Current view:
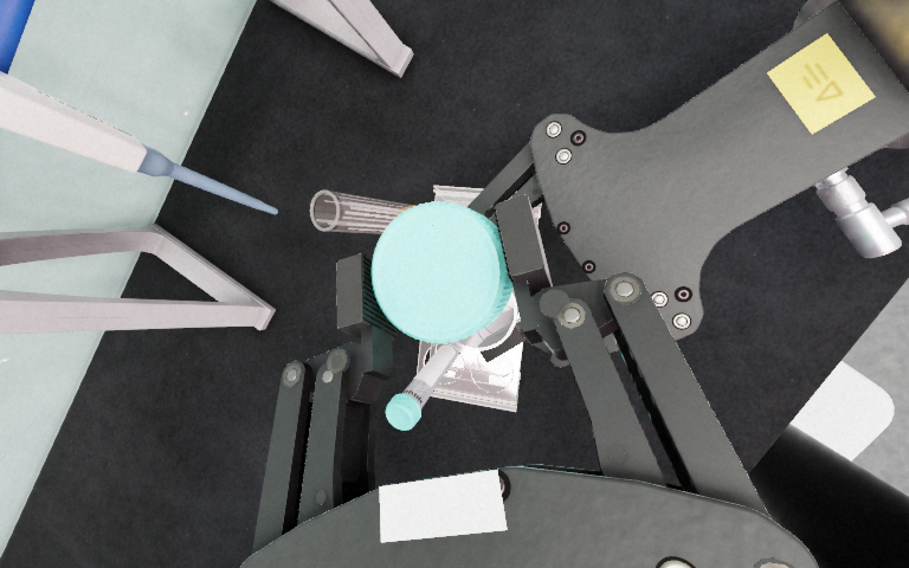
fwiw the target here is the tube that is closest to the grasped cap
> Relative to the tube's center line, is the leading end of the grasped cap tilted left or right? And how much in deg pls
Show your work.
Leading end at (450,272)
10 mm back along its center line: (438,272)
If it were straight, that would be at (441,273)
The difference has a component of 3.1 px left
At about 4.08 px/mm, that's 3.1 / 4.08 = 0.8 mm
Its tail end leans asin(0.8 / 10) = 5° that way, so its leading end points right
So: right, 5 degrees

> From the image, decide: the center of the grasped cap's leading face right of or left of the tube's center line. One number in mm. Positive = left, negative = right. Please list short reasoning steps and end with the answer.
Leading end at (450,272), tube at (476,311)
Gap along the axis ≈ 31.4 mm
Pushed straight on, it lands at (468,270)
Its miss has a component of 7.7 px left
Scale that way ≈ 2.85 px/mm
Offset = 7.7 / 2.85 = 2.7 mm
So: 2.7

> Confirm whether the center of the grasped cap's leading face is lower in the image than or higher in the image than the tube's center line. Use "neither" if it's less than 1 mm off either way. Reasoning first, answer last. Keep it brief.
Leading end at (450,272), tube at (476,311)
Gap along the axis ≈ 31.4 mm
Pushed straight on, it lands at (468,270)
Its miss has a component of 40.0 px up in the image
Scale that way ≈ 2.87 px/mm
Offset = 40.0 / 2.87 = 13.9 mm
So: higher

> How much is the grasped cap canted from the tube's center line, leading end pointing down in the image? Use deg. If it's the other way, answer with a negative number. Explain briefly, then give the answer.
Leading end at (450,272)
10 mm back along its center line: (438,272)
If it were straight, that would be at (441,273)
The difference has a component of 0.3 px up in the image
At about 4.2 px/mm, that's 0.3 / 4.2 = 0.1 mm
Its tail end leans asin(0.1 / 10) = 1° that way, so its leading end points down in the image
So: 1

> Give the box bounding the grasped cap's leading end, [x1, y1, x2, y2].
[391, 207, 514, 336]

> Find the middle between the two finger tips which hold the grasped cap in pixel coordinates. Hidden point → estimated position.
(433,232)

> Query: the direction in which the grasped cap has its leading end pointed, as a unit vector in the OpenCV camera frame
[0.27, -0.04, 0.96]

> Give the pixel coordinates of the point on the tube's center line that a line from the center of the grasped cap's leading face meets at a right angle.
(460,325)

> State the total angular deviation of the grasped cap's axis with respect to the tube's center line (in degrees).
4 degrees
